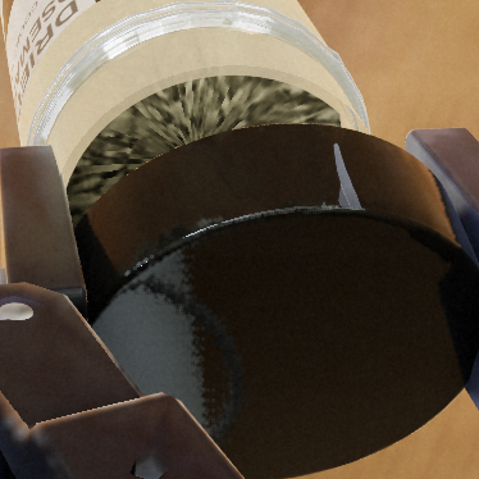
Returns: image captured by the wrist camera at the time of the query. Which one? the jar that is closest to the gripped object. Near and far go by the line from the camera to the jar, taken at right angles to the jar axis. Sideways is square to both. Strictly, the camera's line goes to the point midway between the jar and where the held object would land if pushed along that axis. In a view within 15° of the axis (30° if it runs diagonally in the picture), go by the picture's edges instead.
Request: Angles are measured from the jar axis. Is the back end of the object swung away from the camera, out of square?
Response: Yes
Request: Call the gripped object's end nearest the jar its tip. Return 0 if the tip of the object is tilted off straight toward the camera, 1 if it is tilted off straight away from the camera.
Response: 0
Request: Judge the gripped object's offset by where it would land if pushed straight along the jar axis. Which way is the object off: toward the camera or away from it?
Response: Away from the camera, 3.3 mm.
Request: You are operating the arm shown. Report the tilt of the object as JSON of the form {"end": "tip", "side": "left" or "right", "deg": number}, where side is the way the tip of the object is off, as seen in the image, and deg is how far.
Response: {"end": "tip", "side": "right", "deg": 5}
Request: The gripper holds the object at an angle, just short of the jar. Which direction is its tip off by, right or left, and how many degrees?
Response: Right, 5 degrees
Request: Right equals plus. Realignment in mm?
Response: -1.7 mm
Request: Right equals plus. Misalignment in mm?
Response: 1.7 mm
